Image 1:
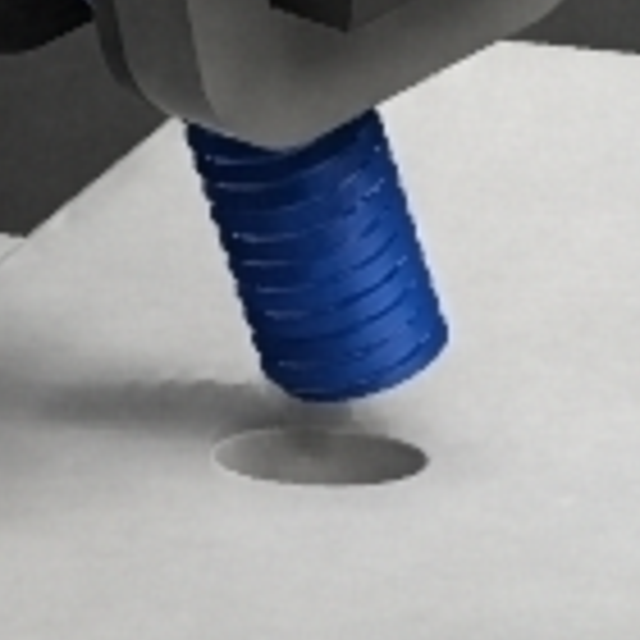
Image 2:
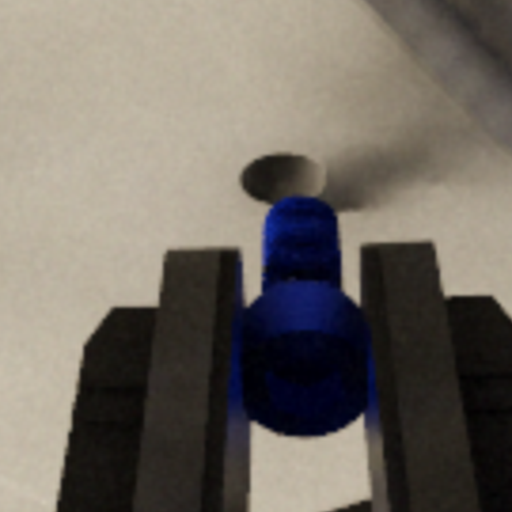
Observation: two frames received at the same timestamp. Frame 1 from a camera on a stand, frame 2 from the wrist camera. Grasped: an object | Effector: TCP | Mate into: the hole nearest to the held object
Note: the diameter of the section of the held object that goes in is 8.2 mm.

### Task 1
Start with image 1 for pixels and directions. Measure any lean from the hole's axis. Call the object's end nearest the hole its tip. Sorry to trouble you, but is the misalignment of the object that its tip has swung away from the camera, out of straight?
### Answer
Yes
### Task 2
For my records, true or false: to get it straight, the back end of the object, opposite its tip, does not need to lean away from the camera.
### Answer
False
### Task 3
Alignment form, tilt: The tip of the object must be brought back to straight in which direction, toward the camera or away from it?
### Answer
The tip must be brought back 15° toward the camera.
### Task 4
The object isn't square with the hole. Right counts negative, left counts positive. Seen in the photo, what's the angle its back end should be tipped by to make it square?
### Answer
-17°
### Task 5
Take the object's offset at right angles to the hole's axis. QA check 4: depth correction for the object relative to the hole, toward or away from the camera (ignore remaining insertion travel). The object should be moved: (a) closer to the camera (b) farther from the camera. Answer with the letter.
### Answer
a
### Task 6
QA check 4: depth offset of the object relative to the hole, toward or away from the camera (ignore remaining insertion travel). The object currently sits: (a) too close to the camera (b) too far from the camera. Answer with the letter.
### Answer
b
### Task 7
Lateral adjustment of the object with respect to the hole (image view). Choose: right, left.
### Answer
Left
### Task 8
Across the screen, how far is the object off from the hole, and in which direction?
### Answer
1.4 mm to the right
